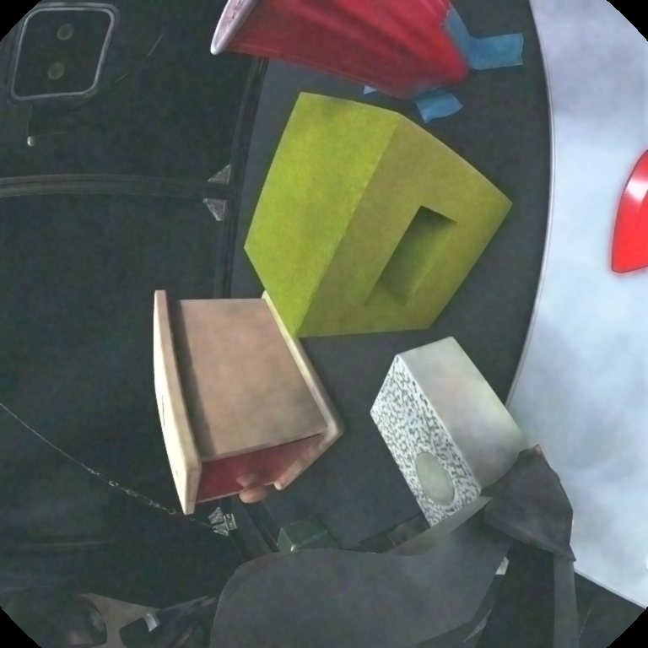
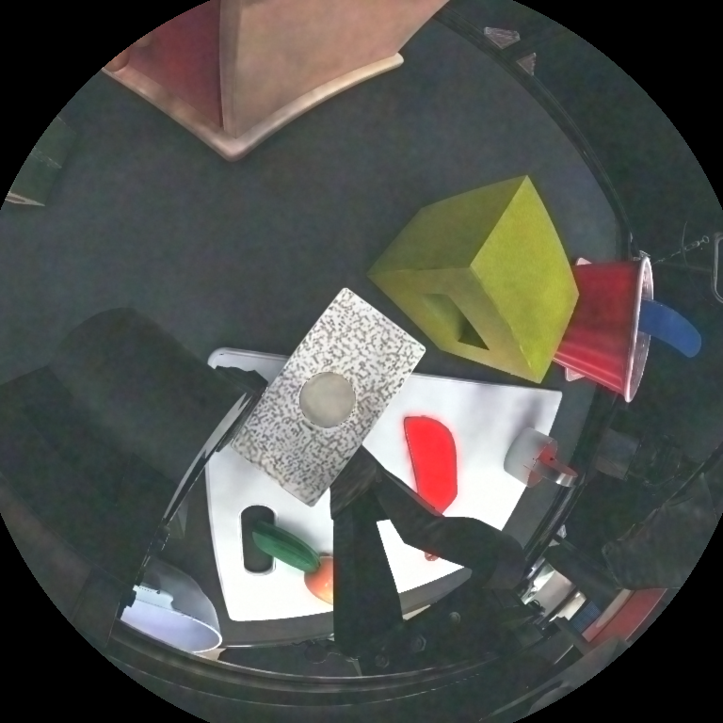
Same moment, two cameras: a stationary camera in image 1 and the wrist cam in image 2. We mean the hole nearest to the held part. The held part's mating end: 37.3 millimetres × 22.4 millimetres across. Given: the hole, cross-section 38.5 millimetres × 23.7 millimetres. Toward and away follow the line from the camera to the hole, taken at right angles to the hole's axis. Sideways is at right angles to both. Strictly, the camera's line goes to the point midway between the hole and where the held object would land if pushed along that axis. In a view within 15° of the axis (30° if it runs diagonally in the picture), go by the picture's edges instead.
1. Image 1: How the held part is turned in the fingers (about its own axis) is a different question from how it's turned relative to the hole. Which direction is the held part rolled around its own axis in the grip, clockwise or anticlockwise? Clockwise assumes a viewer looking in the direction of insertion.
Anticlockwise

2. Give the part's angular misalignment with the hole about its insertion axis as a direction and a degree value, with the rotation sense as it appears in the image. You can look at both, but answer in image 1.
anticlockwise 19.2 deg

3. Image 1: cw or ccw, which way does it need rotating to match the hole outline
cw

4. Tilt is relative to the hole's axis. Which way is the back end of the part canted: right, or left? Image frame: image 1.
It's canted left.

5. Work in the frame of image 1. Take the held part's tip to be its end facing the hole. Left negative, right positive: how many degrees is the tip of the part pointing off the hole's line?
2.7°

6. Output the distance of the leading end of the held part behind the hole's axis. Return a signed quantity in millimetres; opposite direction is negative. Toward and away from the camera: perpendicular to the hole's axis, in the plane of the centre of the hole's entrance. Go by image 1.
14

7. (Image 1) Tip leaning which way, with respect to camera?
Away from the camera.

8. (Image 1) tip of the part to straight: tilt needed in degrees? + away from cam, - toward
-4.0°
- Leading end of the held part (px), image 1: (407,377)
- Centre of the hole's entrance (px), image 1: (412,262)
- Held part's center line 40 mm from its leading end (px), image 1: (470,476)
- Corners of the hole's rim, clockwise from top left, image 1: (420,204), (458,222), (405,306), (362,305)
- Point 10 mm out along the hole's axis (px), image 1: (431,280)
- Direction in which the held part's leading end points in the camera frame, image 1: [-0.38, -0.69, 0.62]
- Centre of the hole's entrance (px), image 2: (453,321)
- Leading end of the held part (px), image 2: (379,322)
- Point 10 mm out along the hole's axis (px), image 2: (442,338)
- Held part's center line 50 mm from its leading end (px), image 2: (303,430)
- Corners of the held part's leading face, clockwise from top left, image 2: (344,285), (427,348), (406,351), (337,300)
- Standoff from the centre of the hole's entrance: 25 mm
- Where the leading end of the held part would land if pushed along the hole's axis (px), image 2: (414,275)
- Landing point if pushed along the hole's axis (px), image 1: (370,328)

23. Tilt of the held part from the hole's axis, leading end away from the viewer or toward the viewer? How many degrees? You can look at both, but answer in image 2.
Away, 4.3°

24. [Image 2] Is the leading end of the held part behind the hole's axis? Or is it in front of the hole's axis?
In front

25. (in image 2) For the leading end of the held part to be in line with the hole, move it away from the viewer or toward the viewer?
Away
